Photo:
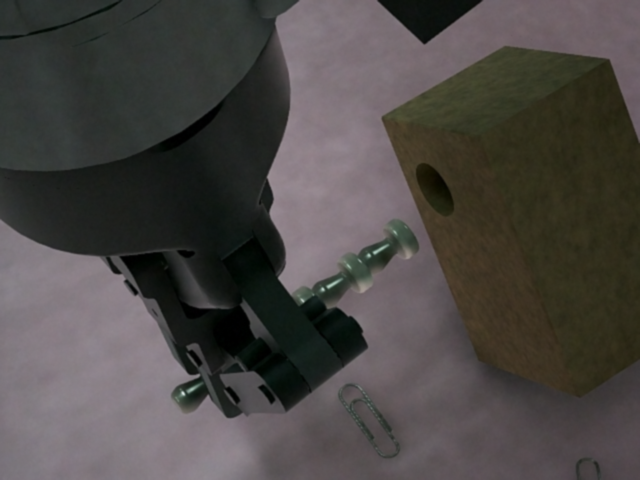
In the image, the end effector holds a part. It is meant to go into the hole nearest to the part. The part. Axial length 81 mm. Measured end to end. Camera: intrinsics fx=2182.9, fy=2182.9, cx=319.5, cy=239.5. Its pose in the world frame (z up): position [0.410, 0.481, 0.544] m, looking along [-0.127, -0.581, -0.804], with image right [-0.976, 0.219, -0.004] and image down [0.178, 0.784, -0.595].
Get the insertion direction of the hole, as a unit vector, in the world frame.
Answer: [-0.92, -0.40, 0.00]
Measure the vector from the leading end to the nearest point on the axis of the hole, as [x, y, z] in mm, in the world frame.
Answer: [2.2, -5.1, 3.6]
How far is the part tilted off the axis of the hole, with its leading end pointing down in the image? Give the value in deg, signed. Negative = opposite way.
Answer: -6
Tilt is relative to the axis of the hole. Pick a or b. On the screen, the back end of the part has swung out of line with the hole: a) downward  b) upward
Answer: a
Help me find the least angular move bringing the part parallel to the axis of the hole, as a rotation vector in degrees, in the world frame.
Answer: [3, -8, -2]
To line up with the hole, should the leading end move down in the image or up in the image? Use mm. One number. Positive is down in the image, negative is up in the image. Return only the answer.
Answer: -6.7
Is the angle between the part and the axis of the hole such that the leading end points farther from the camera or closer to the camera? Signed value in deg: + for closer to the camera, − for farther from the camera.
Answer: 6
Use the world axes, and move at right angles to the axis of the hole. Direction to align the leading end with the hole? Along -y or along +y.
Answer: -y
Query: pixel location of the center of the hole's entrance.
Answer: x=434, y=189
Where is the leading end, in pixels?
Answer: x=407, y=233
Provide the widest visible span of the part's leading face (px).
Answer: 41 px
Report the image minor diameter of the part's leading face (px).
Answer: 11 px
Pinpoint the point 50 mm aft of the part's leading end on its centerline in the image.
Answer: x=267, y=338
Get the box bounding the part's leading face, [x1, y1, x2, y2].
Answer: [394, 216, 421, 250]
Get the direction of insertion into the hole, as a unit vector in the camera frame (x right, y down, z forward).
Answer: [0.81, -0.48, 0.35]
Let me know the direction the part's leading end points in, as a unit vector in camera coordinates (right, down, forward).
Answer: [0.78, -0.57, 0.24]
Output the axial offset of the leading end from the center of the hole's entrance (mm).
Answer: 13.7 mm
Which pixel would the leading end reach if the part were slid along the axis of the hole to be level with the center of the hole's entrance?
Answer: x=446, y=210
